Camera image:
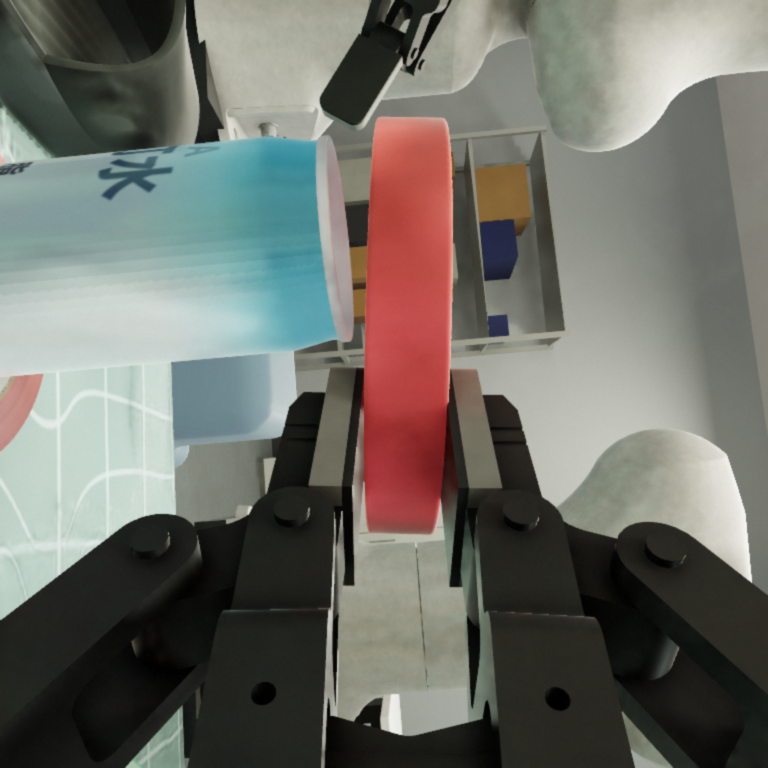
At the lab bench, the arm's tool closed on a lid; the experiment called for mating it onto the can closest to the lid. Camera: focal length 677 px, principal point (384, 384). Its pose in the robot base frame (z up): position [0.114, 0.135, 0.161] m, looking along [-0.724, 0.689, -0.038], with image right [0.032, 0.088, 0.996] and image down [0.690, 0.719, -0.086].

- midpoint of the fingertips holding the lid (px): (402, 427)
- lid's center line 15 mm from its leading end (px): (436, 331)
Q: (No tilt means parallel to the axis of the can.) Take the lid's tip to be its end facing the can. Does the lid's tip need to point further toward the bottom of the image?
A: Yes
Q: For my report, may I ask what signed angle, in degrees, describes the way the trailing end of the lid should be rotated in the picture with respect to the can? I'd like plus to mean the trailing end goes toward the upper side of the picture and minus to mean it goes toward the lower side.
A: +6°
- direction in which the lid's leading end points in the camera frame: [-1.00, -0.02, 0.02]
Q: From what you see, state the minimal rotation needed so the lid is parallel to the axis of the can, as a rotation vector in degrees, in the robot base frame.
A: [5, -4, 0]
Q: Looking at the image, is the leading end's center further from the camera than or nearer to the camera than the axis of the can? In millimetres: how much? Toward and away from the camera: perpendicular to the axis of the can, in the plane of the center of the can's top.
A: Hard to tell from this view: probably between 13 mm nearer and 2 mm nearer. A closer look or another angle would help.
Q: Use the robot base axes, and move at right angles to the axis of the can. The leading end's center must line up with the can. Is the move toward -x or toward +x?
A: -x
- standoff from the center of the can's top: 6 mm
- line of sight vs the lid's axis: 88 degrees
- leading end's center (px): (374, 329)
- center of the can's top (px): (341, 241)
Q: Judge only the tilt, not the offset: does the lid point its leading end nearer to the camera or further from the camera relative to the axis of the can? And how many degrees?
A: 0 degrees
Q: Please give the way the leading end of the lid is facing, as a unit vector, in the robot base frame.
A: [-0.06, -0.09, -0.99]
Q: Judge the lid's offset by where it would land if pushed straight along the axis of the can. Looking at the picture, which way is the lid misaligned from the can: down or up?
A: Down
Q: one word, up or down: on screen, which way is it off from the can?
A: down
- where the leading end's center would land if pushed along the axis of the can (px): (349, 332)
